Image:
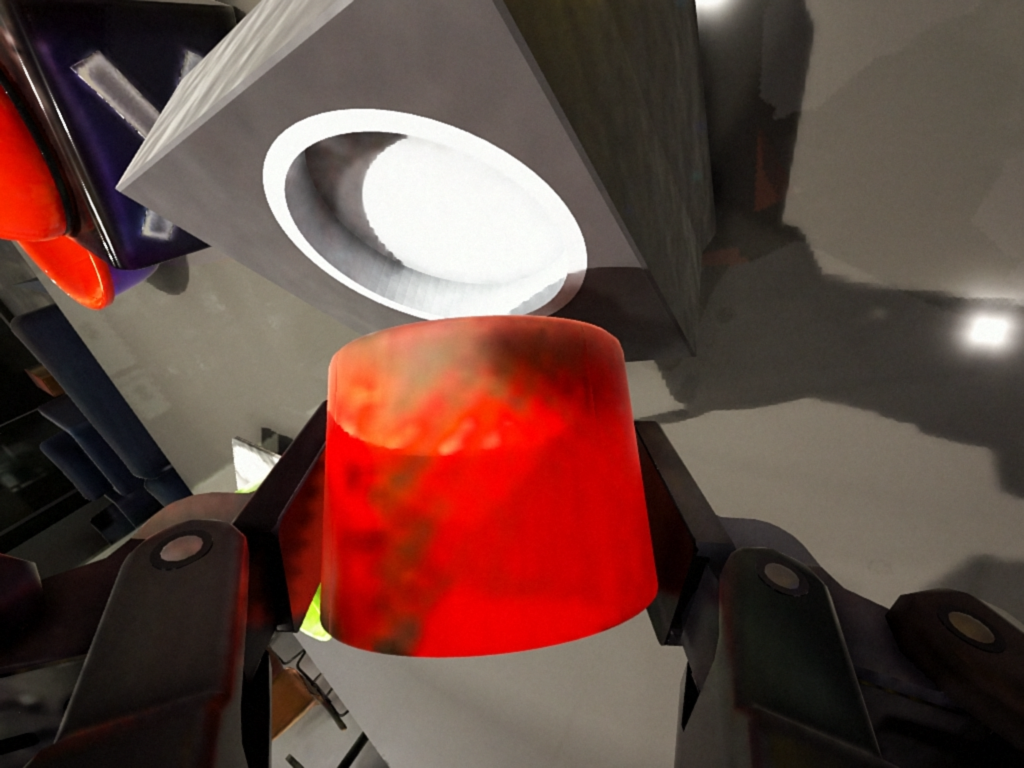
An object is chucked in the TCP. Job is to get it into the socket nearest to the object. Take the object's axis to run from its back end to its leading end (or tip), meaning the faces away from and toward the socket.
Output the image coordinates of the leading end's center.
(478, 354)
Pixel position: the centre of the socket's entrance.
(430, 251)
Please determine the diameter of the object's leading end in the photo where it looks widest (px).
286
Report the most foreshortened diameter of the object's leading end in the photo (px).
69
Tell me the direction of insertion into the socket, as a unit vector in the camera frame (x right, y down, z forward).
[0.18, -0.92, 0.34]
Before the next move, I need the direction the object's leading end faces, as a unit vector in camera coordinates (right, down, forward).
[-0.08, -0.98, 0.16]
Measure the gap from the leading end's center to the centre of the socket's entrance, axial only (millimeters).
19.6
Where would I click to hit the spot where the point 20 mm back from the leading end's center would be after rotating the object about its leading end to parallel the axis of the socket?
(455, 456)
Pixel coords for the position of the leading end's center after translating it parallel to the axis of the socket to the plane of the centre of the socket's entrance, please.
(498, 269)
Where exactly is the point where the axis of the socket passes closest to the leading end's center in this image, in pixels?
(405, 336)
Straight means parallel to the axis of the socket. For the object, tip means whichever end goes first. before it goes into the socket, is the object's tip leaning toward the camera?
yes
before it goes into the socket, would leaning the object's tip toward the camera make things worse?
yes
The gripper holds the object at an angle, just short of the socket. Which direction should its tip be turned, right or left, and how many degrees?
Right, 17 degrees
